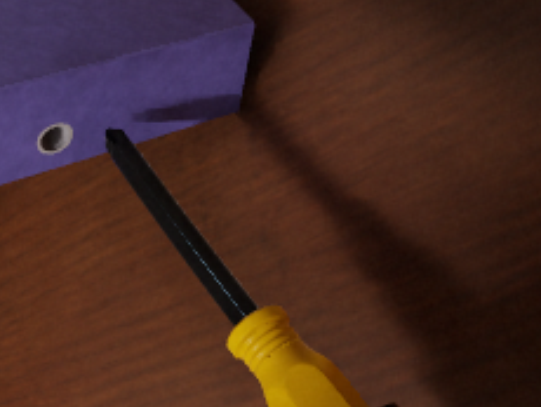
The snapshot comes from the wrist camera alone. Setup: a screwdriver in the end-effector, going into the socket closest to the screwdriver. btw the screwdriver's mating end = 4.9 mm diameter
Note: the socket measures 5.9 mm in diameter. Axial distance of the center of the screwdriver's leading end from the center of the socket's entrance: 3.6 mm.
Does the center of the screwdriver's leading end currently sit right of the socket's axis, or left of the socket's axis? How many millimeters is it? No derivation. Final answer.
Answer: right, 9.0 mm
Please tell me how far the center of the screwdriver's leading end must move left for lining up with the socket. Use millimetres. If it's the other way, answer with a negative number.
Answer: 9.0
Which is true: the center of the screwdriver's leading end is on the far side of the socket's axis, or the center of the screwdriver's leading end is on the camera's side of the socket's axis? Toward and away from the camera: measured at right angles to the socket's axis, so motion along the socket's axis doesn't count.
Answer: far side
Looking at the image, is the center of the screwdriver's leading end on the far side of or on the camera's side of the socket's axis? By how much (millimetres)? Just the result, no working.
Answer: far side, 2.0 mm
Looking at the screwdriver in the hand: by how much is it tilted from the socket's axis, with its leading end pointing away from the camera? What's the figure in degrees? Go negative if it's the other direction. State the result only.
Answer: -2.0
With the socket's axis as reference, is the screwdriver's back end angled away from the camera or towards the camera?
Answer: away
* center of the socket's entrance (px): (55, 138)
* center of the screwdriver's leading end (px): (107, 130)
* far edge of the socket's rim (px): (61, 147)
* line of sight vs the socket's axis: 48.4°
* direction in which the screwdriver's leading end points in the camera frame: [-0.59, -0.57, 0.58]
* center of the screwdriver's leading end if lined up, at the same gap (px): (62, 151)
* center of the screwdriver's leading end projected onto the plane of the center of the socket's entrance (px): (99, 118)
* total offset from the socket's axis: 9.2 mm
